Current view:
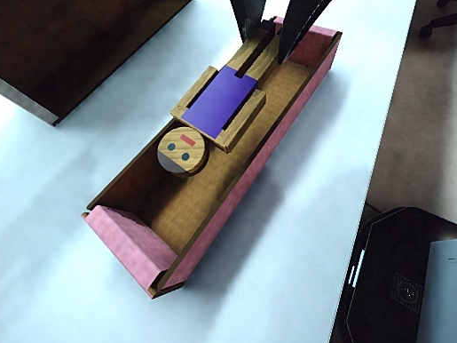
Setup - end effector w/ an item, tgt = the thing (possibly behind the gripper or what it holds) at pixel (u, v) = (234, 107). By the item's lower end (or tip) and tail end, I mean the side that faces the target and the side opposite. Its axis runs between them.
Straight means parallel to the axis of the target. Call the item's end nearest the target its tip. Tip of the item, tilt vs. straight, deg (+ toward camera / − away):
-9°
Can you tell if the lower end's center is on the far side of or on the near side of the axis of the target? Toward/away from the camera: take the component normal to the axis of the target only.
Near side
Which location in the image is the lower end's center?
(231, 98)
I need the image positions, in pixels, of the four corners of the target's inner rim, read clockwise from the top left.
(270, 20), (336, 37), (164, 275), (95, 202)
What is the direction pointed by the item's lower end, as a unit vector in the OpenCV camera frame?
[0.11, 0.36, 0.93]
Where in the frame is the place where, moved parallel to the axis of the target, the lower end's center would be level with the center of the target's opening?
(233, 110)
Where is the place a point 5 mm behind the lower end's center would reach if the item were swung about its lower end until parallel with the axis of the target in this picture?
(229, 92)
